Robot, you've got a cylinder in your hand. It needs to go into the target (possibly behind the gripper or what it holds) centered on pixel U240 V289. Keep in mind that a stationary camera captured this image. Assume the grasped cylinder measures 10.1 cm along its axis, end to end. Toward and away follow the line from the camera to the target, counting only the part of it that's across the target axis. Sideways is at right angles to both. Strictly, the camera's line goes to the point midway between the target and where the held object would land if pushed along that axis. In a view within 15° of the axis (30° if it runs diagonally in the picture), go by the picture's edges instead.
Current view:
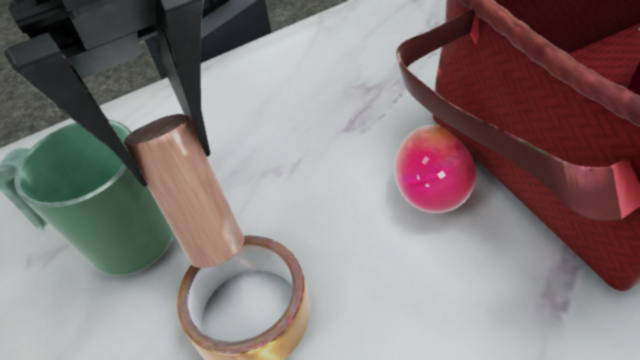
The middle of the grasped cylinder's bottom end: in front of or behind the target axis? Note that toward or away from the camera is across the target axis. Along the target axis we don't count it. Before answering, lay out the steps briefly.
Lower end at (217, 248), target at (240, 289)
Gap along the axis ≈ 15.6 mm
Pushed straight in, it lands at (222, 260)
Its miss has a component of 34.2 px away from the viewer
Scale that way ≈ 1.12 px/mm
Offset = 34.2 / 1.12 = 30.5 mm
Answer: behind

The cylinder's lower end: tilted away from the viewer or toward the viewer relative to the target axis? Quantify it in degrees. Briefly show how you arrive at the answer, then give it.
Lower end at (217, 248)
50 mm back along its center line: (189, 193)
If it were straight, that would be at (197, 207)
The difference has a component of 20.1 px away from the viewer
At about 1.07 px/mm, that's 20.1 / 1.07 = 18.8 mm
Its tail end leans asin(18.8 / 50) = 22° that way, so its lower end points toward the viewer
Answer: 22 degrees toward

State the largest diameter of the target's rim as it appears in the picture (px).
110

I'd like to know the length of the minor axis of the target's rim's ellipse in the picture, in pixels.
91

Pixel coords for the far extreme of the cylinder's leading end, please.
(211, 236)

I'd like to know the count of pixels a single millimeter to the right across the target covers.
1.4

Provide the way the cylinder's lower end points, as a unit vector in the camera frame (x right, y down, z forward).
[0.28, 0.84, 0.46]

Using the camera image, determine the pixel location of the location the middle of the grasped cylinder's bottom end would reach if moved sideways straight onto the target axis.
(235, 278)
